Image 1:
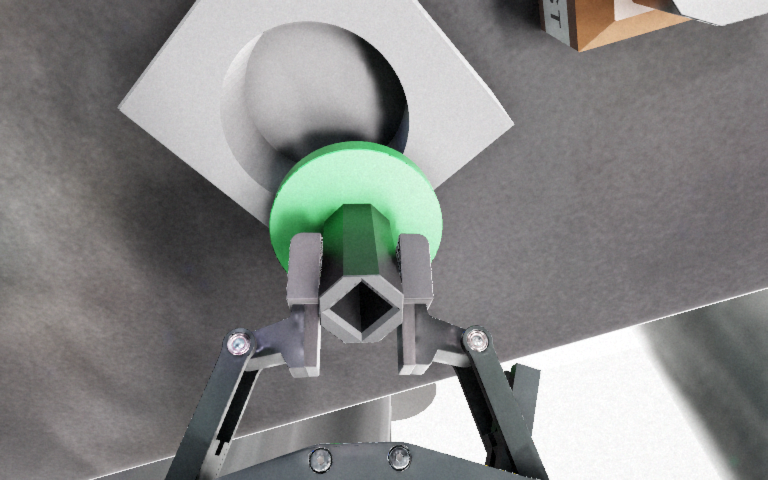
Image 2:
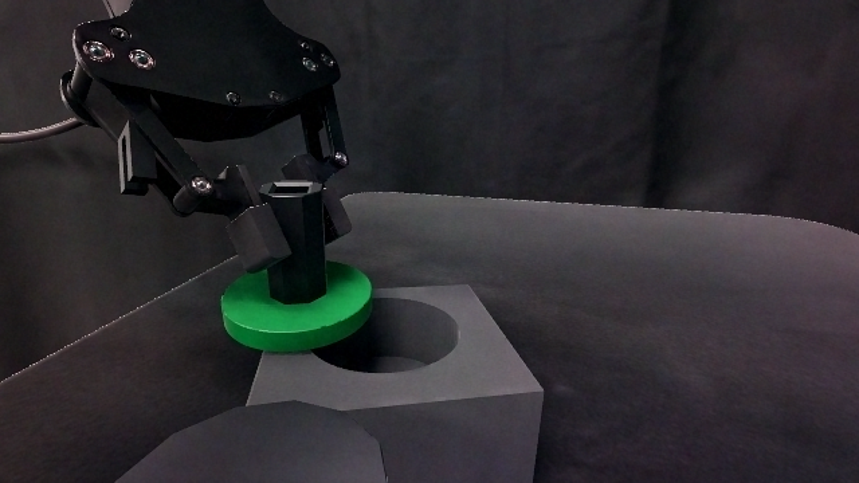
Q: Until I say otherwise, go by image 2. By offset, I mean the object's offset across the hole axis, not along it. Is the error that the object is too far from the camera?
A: Yes
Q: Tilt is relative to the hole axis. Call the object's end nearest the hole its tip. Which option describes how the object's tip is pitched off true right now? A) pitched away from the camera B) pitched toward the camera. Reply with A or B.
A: A
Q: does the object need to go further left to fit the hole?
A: no
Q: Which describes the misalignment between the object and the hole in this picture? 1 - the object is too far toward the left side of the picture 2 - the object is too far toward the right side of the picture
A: 1
